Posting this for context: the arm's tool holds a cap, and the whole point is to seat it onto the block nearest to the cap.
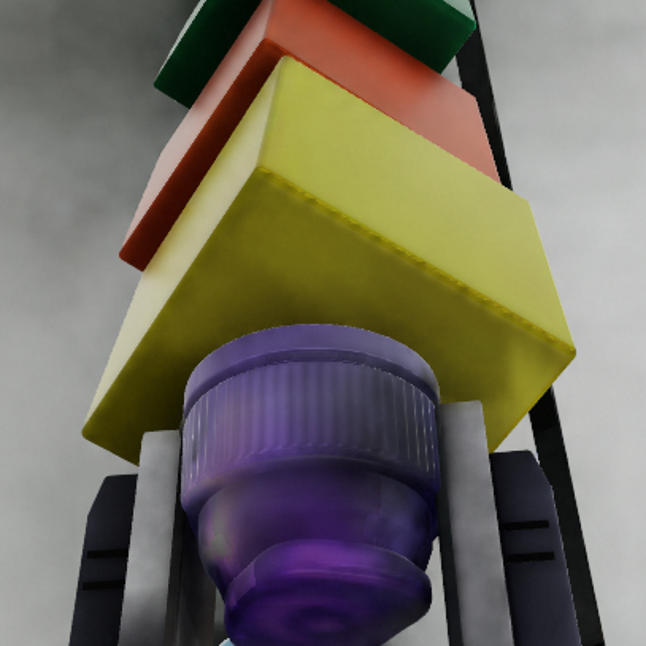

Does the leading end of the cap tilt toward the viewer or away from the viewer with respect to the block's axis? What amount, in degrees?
23 degrees toward

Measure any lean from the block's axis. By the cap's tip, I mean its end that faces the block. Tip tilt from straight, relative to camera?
23° toward the camera.

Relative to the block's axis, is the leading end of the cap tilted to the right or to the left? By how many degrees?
5 degrees left

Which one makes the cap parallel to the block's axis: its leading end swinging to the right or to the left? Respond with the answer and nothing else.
Right

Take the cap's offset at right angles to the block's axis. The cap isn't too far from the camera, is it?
No, it isn't.

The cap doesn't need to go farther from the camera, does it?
Yes, it does.

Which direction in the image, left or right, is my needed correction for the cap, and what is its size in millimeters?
Right, 1.1 mm

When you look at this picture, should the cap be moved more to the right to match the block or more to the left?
right
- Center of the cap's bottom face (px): (311,397)
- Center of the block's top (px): (320,398)
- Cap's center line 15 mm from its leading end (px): (314,507)
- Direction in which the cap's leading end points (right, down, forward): [0.00, -0.72, 0.70]
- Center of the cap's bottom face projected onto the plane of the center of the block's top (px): (314,358)
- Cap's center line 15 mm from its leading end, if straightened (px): (305,472)
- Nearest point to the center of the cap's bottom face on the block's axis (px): (317,438)
